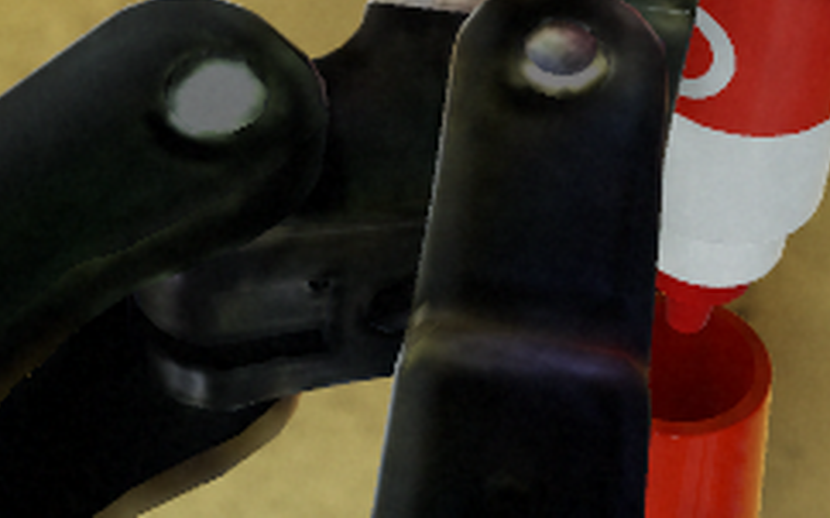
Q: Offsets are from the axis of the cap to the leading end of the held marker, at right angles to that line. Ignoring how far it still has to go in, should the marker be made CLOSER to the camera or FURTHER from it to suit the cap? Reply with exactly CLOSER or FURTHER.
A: FURTHER
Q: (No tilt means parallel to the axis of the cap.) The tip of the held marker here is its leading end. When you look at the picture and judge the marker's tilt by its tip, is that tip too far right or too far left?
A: The tip is too far left.
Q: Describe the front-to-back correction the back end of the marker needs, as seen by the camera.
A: Leaning away from the camera
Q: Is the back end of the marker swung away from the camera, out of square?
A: No
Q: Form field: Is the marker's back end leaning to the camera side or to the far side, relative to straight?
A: The back end leans 2° to the camera side.
